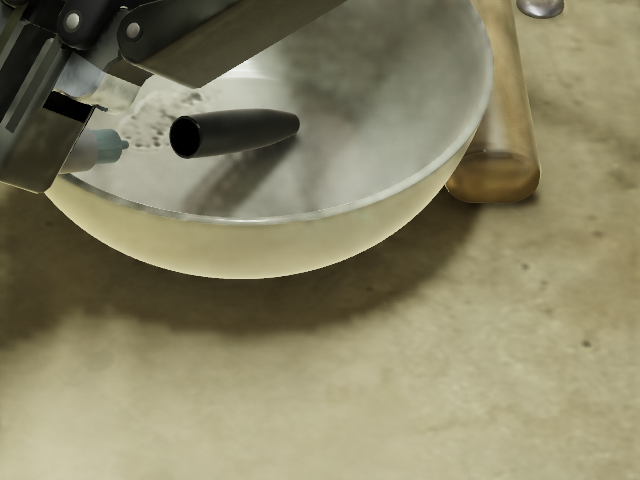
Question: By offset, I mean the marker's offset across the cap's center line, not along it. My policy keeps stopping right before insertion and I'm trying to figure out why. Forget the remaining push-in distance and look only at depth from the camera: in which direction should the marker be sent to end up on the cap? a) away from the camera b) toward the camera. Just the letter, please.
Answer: a
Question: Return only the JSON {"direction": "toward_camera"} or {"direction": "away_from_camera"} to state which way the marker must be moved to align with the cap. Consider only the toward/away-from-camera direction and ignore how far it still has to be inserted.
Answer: {"direction": "away_from_camera"}
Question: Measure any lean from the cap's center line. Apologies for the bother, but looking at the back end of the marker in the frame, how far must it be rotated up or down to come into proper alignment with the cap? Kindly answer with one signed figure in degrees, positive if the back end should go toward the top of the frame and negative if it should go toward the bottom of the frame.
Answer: -2°
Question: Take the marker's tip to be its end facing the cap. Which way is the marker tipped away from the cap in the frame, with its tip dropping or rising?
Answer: dropping
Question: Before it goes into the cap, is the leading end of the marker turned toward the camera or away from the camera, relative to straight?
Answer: toward
